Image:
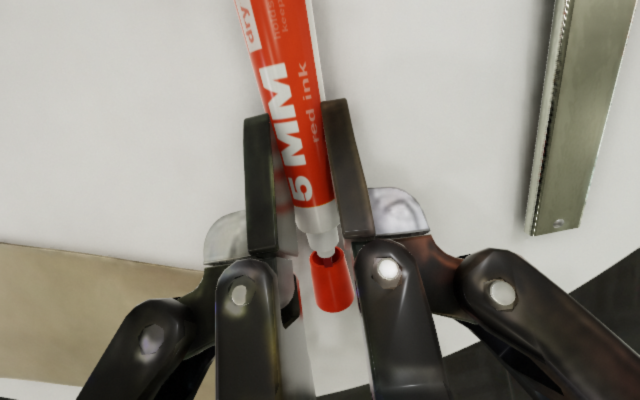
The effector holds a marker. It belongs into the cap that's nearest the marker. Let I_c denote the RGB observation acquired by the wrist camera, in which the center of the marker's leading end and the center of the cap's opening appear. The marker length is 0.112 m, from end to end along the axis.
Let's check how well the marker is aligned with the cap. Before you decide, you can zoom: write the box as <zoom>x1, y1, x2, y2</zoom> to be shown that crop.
<zoom>280, 180, 390, 290</zoom>
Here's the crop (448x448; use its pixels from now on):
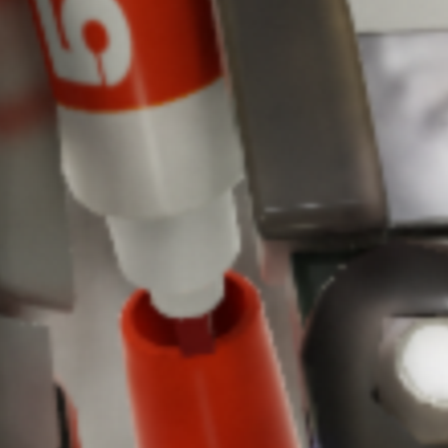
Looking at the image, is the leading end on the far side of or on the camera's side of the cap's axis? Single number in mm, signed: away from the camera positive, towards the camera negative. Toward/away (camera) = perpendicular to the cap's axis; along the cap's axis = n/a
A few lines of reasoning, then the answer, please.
Leading end at (197, 344), cap at (188, 307)
Gap along the axis ≈ 0.4 mm
Pushed straight in, it lands at (198, 347)
Its miss has a component of 41.1 px towards the camera
Scale that way ≈ 6.45 px/mm
Offset = 41.1 / 6.45 = 6.4 mm
Answer: -6.4
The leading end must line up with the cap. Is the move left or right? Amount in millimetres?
0.1 mm left
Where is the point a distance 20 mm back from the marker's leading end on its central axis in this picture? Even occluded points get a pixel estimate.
(161, 174)
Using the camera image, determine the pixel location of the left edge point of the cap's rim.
(131, 319)
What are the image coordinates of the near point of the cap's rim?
(196, 345)
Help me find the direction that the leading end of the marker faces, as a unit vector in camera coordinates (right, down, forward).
[0.17, 0.87, 0.46]
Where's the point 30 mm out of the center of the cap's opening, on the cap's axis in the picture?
(133, 42)
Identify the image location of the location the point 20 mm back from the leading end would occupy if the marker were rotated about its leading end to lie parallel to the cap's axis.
(161, 167)
